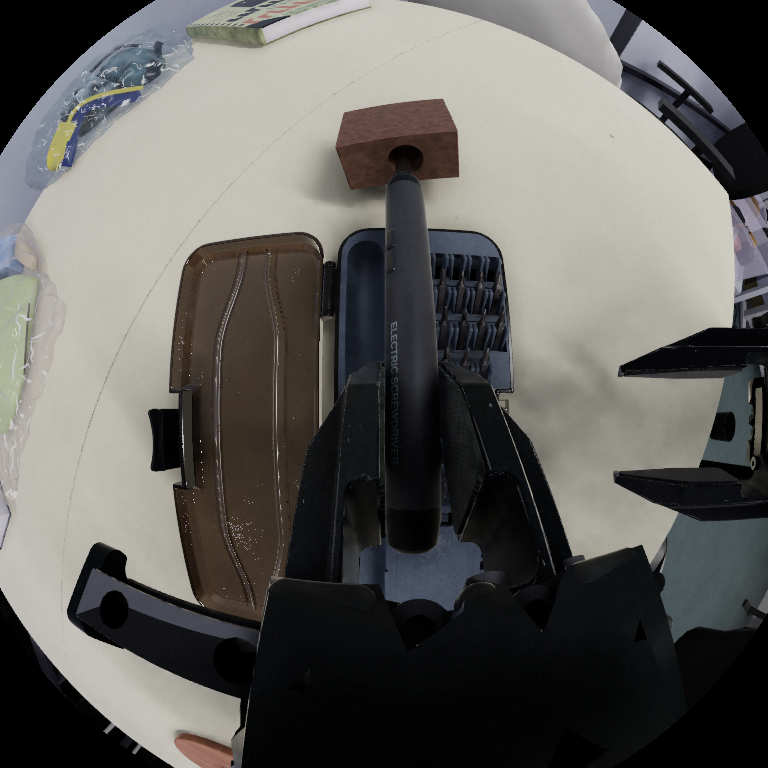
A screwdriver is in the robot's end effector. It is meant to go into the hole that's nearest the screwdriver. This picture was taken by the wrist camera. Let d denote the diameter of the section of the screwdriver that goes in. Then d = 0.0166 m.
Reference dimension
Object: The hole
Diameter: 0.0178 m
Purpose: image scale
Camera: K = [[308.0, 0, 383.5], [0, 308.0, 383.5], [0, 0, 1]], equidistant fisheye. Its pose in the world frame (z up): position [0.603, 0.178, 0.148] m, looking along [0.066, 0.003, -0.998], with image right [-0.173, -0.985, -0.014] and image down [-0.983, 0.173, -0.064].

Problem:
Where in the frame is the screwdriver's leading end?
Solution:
(402, 163)
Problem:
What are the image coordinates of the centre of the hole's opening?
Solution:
(405, 159)
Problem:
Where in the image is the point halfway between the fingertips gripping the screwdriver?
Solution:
(410, 366)
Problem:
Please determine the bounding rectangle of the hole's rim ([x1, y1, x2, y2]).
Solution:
[388, 144, 423, 173]
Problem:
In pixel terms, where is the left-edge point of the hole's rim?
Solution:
(387, 161)
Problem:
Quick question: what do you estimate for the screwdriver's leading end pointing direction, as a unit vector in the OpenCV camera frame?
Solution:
[0.00, -0.97, 0.25]
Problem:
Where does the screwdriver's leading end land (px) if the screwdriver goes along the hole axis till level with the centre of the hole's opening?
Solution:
(402, 158)
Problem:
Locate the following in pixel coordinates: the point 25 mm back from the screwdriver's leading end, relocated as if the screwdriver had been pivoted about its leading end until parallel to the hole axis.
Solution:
(405, 192)
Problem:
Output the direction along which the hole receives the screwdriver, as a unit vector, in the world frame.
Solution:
[0.96, -0.16, -0.24]
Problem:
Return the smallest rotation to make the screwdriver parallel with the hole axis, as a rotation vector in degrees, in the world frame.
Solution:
[1, 3, 1]
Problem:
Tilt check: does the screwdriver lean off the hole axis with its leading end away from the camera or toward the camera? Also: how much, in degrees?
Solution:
Toward, 3°
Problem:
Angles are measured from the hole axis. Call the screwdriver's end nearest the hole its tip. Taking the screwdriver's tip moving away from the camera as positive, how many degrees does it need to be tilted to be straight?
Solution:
3°
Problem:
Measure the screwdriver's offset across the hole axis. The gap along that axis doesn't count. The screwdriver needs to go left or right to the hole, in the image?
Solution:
Right
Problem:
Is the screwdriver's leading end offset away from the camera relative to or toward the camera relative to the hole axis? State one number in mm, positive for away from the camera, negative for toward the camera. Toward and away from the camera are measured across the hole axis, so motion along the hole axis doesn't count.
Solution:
-1
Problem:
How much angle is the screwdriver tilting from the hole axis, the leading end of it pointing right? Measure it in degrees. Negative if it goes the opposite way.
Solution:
+1
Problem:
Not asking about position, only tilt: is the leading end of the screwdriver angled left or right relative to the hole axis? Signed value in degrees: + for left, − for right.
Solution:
-1
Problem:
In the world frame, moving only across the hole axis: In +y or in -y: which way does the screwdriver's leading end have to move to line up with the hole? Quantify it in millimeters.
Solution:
-y, 2 mm
